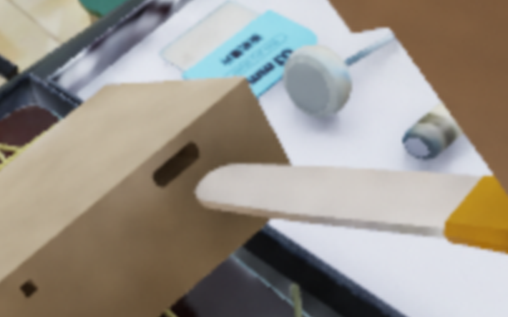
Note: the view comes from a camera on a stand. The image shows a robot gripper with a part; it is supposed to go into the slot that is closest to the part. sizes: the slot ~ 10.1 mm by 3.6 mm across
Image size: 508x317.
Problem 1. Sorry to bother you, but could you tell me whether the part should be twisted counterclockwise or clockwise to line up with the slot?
Clockwise
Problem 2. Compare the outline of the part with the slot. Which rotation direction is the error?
Counterclockwise
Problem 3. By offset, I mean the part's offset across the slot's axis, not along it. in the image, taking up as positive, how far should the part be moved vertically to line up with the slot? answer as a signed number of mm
+2.8 mm
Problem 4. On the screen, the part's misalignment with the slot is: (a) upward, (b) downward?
(b) downward
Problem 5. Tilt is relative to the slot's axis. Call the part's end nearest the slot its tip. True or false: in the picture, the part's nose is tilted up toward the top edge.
False
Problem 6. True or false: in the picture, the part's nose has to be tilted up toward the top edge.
True
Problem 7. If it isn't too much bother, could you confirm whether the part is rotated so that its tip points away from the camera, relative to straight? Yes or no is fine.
Yes
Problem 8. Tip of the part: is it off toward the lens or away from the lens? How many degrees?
Away from the lens, 2°
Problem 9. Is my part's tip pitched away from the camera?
Yes.
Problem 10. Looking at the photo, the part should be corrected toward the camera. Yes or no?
Yes
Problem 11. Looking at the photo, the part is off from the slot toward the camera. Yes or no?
No
